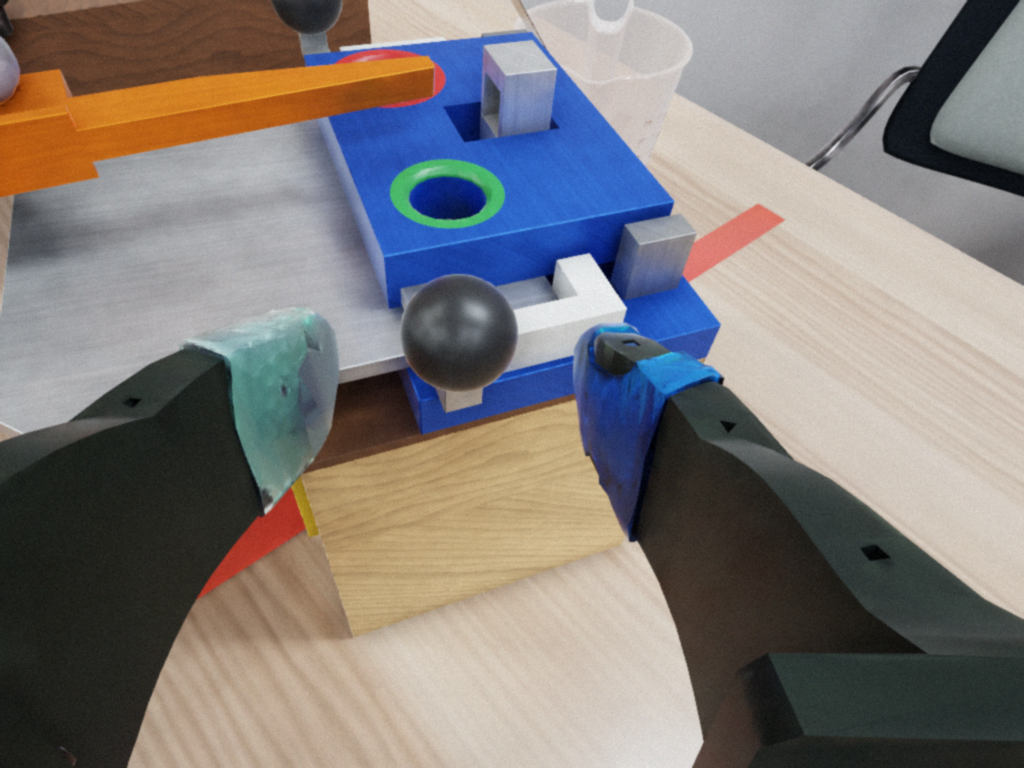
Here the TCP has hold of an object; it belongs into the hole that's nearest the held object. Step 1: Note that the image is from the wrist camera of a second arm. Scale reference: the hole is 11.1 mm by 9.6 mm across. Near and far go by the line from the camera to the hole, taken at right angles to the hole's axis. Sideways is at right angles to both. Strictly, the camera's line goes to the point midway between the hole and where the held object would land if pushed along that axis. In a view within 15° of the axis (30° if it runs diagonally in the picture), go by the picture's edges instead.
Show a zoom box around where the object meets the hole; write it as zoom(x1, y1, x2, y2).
zoom(290, 0, 570, 280)
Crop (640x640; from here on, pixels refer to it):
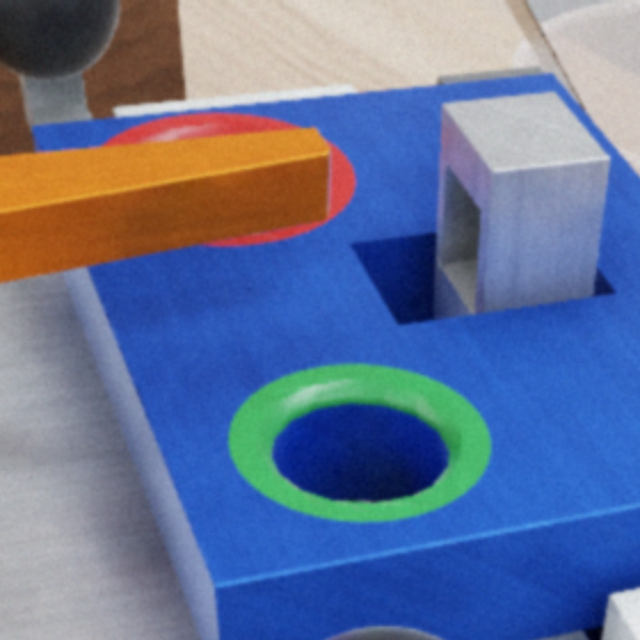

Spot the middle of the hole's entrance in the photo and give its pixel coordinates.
[462, 240]

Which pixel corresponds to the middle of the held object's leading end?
[324, 173]

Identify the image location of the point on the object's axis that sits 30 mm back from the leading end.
[49, 223]

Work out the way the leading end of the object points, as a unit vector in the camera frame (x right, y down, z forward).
[0.88, -0.32, 0.34]

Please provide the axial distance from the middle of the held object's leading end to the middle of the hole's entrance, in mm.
16.4 mm

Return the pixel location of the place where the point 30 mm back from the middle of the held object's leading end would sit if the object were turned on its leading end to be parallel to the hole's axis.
[41, 205]

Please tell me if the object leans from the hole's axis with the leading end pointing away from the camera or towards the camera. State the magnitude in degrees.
away, 5.6 degrees

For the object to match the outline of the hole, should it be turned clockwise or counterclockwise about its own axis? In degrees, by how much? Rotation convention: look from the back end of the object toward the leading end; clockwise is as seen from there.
counterclockwise, 6.0 degrees

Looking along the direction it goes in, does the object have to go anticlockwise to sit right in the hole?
Yes

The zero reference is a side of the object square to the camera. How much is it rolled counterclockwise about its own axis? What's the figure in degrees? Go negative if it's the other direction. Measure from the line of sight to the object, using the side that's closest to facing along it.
-34.8

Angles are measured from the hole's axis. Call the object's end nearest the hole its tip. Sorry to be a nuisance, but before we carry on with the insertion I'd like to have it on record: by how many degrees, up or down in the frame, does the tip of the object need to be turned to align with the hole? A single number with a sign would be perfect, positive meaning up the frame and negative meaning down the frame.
-3.4°

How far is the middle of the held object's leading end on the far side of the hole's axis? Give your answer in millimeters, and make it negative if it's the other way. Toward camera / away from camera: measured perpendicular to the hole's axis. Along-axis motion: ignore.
-5.0
